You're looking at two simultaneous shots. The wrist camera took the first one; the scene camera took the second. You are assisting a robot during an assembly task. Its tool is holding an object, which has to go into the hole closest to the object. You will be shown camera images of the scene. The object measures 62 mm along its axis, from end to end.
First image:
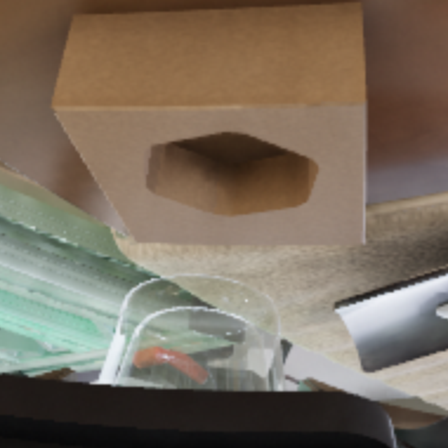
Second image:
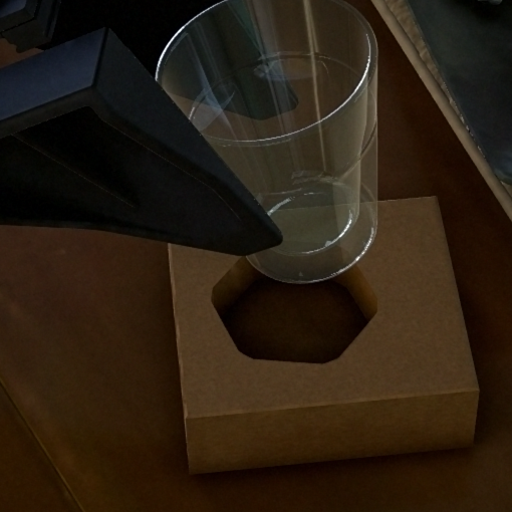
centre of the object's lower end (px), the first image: (201, 308)
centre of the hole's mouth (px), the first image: (229, 178)
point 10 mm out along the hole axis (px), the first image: (225, 215)
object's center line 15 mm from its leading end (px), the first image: (195, 366)
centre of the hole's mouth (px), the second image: (294, 300)
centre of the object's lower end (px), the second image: (310, 233)
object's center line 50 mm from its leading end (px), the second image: (274, 98)
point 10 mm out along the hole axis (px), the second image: (294, 277)
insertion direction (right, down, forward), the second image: [0.00, 0.65, 0.76]
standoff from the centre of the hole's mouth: 0.033 m
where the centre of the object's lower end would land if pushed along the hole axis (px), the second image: (309, 311)
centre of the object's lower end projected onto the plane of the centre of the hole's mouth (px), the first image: (214, 185)
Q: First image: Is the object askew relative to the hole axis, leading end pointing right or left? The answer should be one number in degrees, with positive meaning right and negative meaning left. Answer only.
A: 0
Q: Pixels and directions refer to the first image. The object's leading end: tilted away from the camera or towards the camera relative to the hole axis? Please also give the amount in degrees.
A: away, 10°
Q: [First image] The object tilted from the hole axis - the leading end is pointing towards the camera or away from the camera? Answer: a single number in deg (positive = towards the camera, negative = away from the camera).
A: -10
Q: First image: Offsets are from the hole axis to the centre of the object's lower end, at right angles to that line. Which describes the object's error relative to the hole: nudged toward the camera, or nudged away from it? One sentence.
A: It's nudged away from the camera.
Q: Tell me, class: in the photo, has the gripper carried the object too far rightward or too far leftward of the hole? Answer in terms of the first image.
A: It has carried it too far leftward.
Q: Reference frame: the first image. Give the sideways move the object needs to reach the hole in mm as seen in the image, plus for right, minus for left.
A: +4 mm
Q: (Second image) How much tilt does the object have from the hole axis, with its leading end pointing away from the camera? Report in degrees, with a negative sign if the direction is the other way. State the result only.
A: -1
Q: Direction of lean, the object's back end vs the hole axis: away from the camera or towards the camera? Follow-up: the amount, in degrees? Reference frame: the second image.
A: away, 1°
